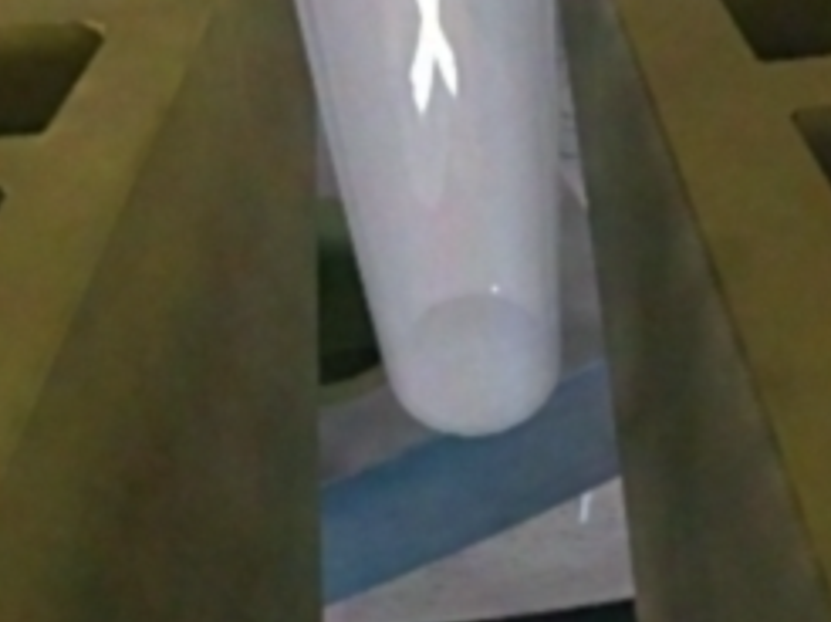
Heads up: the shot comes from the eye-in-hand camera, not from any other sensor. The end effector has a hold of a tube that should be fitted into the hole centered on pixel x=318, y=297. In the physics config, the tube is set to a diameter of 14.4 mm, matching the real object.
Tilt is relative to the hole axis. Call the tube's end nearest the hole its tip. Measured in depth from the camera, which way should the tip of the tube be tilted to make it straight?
Away from the camera
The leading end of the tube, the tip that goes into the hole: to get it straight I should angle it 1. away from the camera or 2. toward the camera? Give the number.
1
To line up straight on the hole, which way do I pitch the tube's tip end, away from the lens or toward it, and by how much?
Away from the lens, 8°
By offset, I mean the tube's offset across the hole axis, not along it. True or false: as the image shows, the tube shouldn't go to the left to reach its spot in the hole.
False
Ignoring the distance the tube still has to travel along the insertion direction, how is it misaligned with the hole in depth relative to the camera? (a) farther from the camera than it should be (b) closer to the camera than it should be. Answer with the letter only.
b
